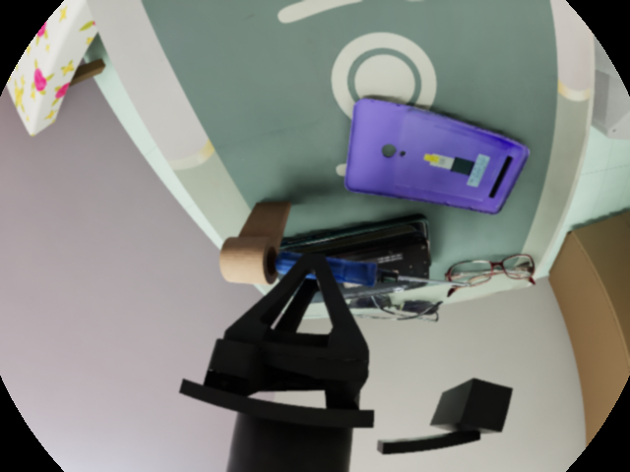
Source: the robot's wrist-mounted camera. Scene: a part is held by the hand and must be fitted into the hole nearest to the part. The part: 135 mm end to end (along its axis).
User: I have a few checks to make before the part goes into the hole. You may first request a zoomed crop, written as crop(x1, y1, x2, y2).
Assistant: crop(250, 190, 370, 310)
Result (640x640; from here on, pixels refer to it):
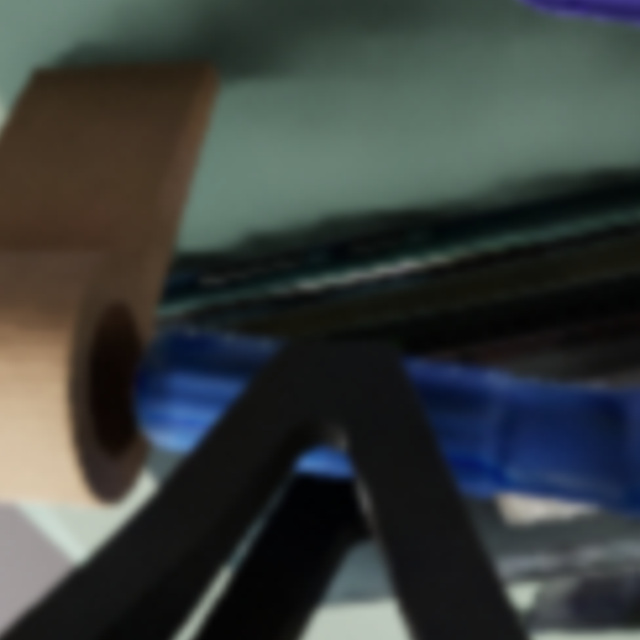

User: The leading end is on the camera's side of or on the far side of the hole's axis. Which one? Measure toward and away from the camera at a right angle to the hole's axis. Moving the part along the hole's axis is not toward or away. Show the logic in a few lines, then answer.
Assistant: Leading end at (148, 382), hole at (117, 380)
Gap along the axis ≈ 2.7 mm
Pushed straight in, it lands at (129, 381)
Its miss has a component of 12.3 px away from the camera
Scale that way ≈ 2.61 px/mm
Offset = 12.3 / 2.61 = 4.7 mm
Answer: far side

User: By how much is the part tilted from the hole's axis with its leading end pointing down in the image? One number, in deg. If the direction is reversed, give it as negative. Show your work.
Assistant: Leading end at (148, 382)
50 mm back along its center line: (518, 435)
If it were straight, that would be at (524, 390)
The difference has a component of 44.7 px down in the image
At about 7.98 px/mm, that's 44.7 / 7.98 = 5.6 mm
Its tail end leans asin(5.6 / 50) = 6° that way, so its leading end points up in the image
Answer: -6
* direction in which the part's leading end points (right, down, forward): [-0.95, -0.10, 0.28]
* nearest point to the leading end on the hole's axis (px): (136, 380)
